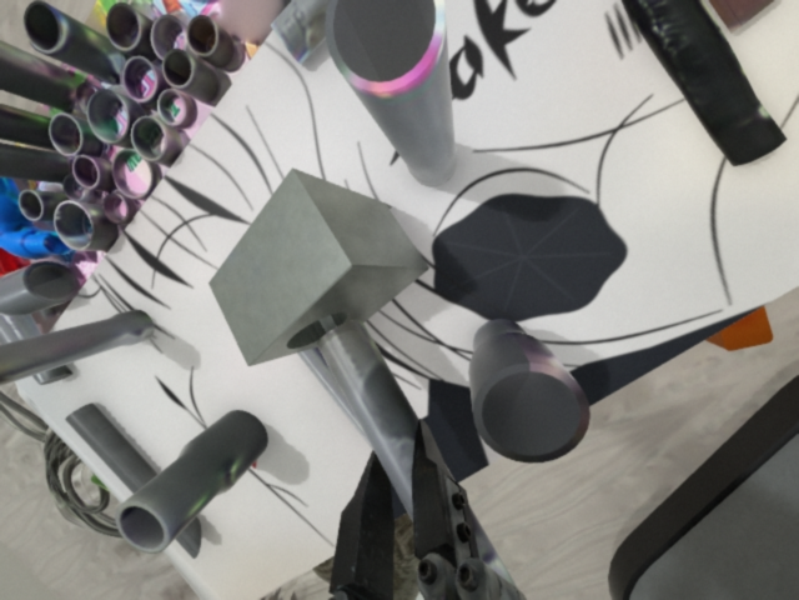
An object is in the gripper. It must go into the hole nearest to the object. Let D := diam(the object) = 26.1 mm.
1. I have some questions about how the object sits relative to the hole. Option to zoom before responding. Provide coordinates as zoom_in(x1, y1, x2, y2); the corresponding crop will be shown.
zoom_in(230, 300, 430, 500)
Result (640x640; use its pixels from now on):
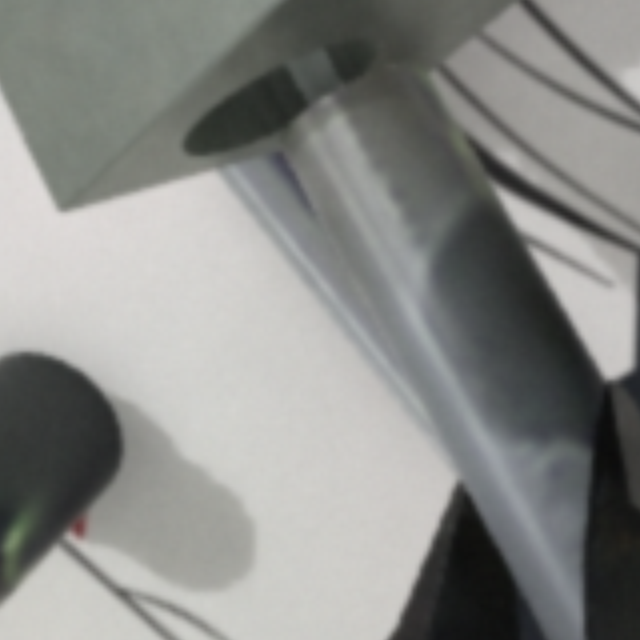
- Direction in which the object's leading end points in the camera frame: [-0.52, -0.83, 0.22]
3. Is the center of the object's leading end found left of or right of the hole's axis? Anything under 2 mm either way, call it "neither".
Right
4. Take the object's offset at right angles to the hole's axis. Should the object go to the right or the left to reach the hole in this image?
The left
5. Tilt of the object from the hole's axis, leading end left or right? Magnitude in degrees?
0°
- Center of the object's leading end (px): [351, 102]
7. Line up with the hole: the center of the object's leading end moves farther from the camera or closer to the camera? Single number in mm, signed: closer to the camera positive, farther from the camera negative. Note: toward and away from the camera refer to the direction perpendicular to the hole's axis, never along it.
17.1
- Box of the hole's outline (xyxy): [183, 40, 377, 156]
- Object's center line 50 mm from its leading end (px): [507, 379]
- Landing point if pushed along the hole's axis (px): [348, 96]
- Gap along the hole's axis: 1.3 mm
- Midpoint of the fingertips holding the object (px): [550, 424]
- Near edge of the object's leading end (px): [344, 84]
